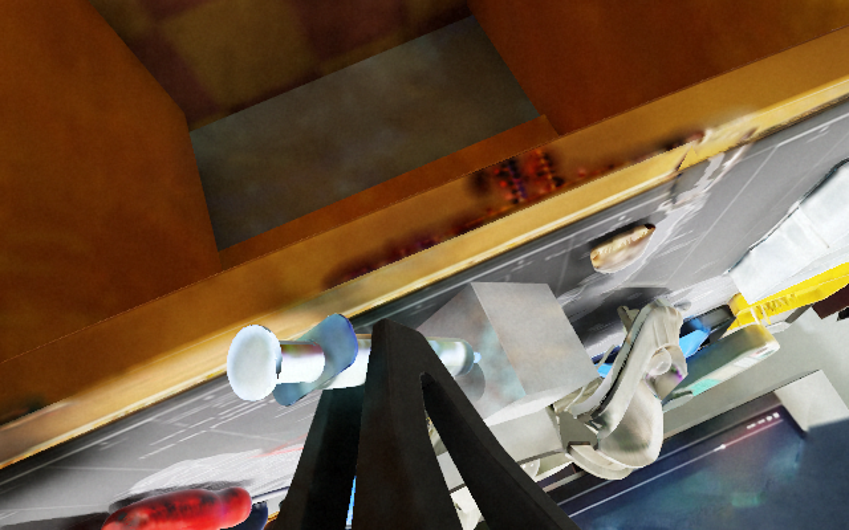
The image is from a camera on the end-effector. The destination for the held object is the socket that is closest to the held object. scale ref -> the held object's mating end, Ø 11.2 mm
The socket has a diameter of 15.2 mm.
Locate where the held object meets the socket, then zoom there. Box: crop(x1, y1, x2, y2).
crop(400, 270, 570, 440)
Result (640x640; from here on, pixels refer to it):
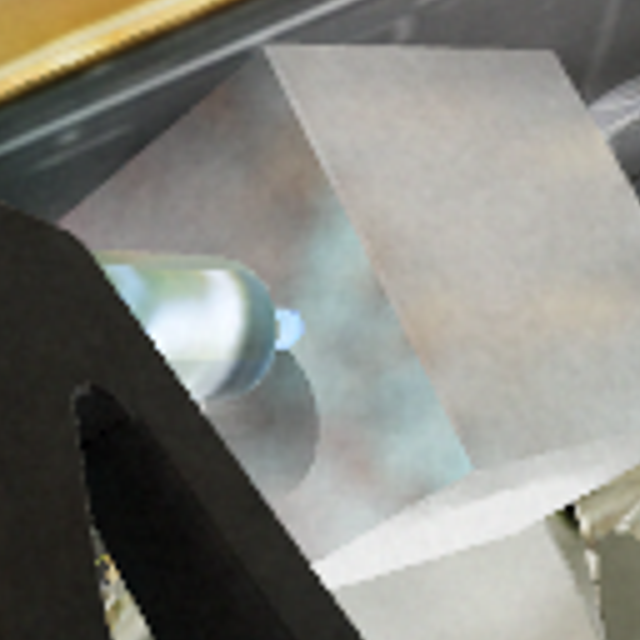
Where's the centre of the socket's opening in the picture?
[251, 416]
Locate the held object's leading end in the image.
[285, 326]
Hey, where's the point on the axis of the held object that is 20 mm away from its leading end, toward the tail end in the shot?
[166, 329]
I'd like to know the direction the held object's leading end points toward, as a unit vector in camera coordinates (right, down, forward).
[0.54, 0.14, 0.83]
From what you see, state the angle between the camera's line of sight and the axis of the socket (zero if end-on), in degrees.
41.2 degrees
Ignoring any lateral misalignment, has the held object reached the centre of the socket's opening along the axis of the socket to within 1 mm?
no
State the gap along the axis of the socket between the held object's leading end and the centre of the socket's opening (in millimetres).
6.5 mm
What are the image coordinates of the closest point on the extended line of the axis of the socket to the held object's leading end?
[203, 425]
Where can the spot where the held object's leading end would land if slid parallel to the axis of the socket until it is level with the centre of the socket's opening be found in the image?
[333, 319]
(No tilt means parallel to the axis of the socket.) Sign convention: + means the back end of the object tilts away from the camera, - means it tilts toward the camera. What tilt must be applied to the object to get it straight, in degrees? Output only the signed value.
+13.5
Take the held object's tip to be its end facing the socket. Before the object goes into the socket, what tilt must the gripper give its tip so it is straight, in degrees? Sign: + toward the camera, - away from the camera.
+13.5°
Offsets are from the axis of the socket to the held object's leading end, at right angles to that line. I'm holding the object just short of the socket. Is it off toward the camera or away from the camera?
It's off toward the camera.
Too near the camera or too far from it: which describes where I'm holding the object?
Too near the camera.
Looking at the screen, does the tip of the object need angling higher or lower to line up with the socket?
Higher
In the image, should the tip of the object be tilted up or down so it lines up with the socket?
up
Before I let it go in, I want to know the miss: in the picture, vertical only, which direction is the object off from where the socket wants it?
Up
